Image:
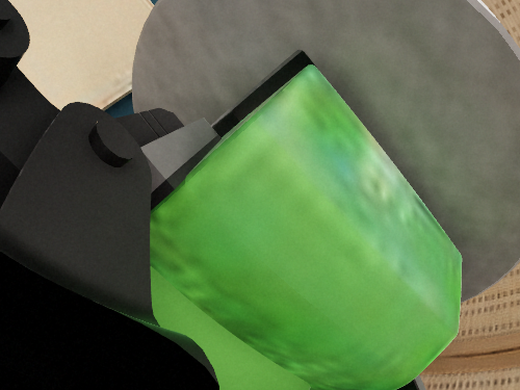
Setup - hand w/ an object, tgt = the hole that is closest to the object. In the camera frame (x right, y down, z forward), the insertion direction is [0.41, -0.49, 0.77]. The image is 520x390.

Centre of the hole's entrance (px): x=298, y=198
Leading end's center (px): x=308, y=217
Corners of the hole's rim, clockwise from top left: x=181, y=152, x=300, y=47, x=448, y=244, x=297, y=275
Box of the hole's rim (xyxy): [181, 47, 448, 275]
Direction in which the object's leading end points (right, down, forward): [0.37, -0.46, 0.81]
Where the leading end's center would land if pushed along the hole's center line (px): x=315, y=205
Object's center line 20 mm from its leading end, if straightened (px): x=274, y=274
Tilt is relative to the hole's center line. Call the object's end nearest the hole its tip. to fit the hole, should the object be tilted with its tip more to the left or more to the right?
right
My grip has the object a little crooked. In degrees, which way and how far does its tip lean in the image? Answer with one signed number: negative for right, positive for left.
2°
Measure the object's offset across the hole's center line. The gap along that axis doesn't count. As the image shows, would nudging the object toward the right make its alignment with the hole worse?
Yes
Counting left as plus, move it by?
5.1 mm
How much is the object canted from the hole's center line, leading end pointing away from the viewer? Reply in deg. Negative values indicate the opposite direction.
+3
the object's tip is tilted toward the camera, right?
no
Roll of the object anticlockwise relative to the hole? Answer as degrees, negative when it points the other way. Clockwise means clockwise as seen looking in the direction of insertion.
+1
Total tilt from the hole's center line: 4 degrees
